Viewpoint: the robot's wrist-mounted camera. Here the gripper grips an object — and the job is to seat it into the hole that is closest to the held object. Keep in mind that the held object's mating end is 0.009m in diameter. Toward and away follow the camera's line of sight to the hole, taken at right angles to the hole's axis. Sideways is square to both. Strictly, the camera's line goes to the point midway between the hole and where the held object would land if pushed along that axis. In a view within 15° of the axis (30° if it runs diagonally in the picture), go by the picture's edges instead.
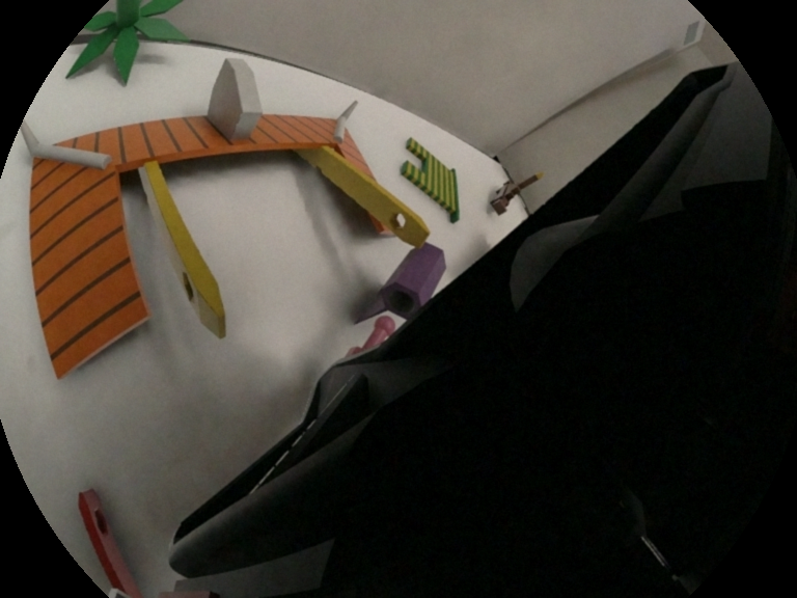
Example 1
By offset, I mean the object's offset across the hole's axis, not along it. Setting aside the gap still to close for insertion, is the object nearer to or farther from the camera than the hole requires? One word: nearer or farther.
farther

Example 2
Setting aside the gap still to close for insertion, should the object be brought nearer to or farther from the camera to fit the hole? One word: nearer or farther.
nearer
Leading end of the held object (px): [389, 318]
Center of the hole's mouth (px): [401, 301]
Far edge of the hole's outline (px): [396, 309]
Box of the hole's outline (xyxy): [388, 291, 413, 312]
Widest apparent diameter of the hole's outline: 27 px
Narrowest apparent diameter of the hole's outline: 19 px
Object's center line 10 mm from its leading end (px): [378, 336]
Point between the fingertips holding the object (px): [364, 371]
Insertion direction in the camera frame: [0.39, -0.60, 0.69]
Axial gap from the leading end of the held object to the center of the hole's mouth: 5.1 mm
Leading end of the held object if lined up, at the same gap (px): [396, 309]
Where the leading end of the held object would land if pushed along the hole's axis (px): [394, 310]
